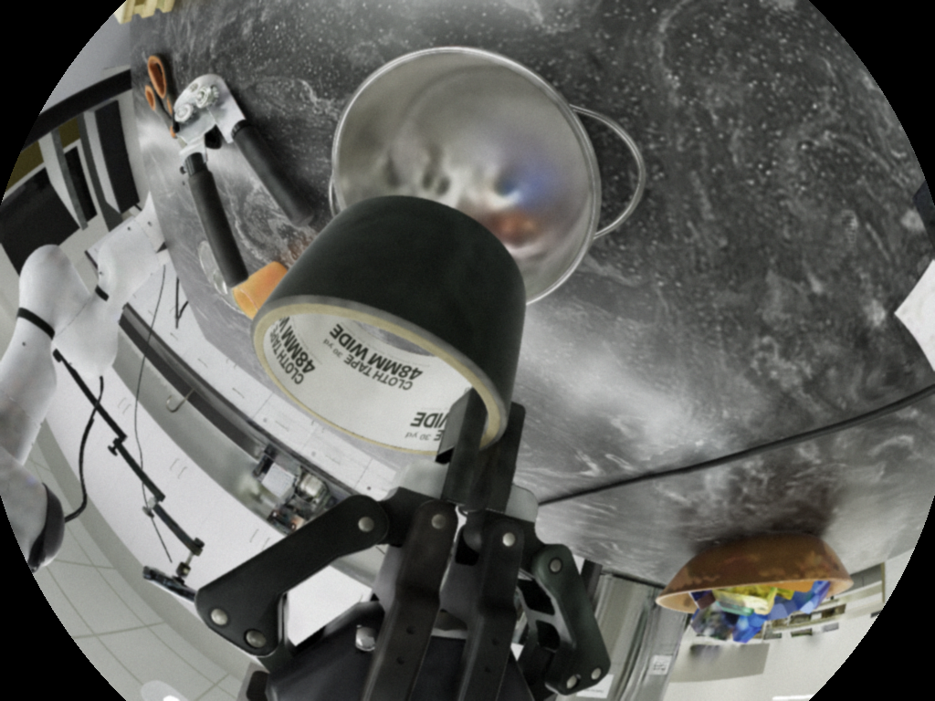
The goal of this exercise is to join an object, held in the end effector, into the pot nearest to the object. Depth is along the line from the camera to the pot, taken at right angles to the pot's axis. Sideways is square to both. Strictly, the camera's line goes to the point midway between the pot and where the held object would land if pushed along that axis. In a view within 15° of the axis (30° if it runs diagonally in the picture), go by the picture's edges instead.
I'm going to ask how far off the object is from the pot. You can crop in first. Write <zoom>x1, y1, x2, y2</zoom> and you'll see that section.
<zoom>220, 0, 790, 570</zoom>
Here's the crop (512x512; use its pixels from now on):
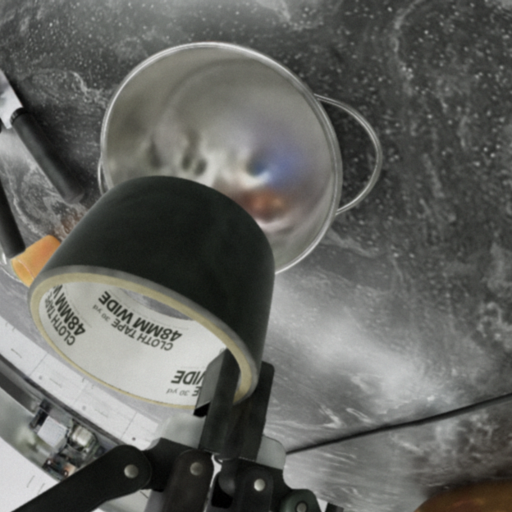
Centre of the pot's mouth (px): (201, 175)
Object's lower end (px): (174, 265)
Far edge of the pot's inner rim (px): (144, 238)
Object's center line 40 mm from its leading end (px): (141, 340)
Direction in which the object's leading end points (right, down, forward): [0.20, -0.77, 0.61]
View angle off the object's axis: 47°
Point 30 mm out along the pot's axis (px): (167, 201)
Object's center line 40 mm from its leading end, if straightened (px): (121, 329)
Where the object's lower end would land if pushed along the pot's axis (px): (203, 231)
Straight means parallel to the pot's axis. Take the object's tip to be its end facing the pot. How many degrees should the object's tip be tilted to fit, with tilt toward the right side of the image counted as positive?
11°
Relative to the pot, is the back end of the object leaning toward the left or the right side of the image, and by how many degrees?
Toward the right side, 11 degrees
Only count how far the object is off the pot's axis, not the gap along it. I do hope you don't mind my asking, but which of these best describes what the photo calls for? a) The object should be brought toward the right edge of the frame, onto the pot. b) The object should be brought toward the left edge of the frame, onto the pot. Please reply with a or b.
b
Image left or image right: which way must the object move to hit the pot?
Image left
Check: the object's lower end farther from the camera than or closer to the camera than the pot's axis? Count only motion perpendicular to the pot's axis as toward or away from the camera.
Farther
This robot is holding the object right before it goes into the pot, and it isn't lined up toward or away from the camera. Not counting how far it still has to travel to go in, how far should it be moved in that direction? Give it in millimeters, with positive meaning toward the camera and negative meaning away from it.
+22.9 mm
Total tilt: 12°
